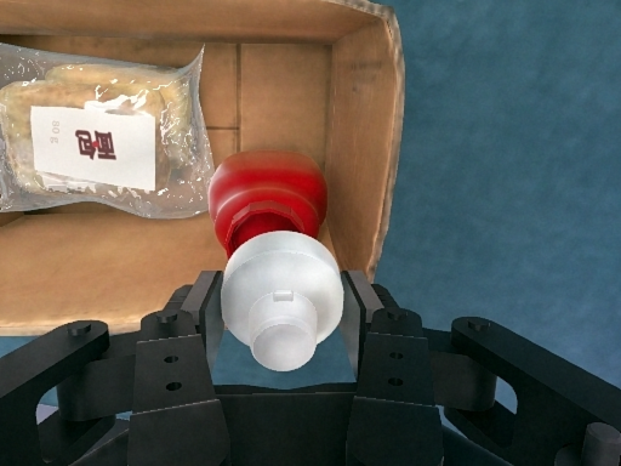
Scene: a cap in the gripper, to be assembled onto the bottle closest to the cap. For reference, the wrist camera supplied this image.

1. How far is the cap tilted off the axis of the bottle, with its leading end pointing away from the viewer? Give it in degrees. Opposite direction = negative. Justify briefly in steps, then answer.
Leading end at [282, 281]
30 mm back along its center line: [283, 336]
If it were straight, that would be at [284, 325]
The difference has a component of 10.5 px away from the viewer
At about 2.91 px/mm, that's 10.5 / 2.91 = 3.6 mm
Its tail end leans asin(3.6 / 30) = 7° that way, so its leading end points toward the viewer
=> -7

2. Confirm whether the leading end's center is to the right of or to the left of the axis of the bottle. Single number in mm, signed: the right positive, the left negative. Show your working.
Leading end at [282, 281], bottle at [266, 248]
Gap along the axis ≈ 34.7 mm
Pushed straight on, it lands at [281, 246]
Its miss has a component of 14.4 px to the right
Scale that way ≈ 2.33 px/mm
Offset = 14.4 / 2.33 = 6.2 mm
=> 6.2

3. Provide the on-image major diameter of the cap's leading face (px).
115

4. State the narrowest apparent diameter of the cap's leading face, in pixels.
97

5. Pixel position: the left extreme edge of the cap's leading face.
[224, 282]

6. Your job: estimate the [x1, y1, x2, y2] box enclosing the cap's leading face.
[224, 230, 339, 328]

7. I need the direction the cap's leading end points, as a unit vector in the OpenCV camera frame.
[-0.06, -0.45, 0.89]
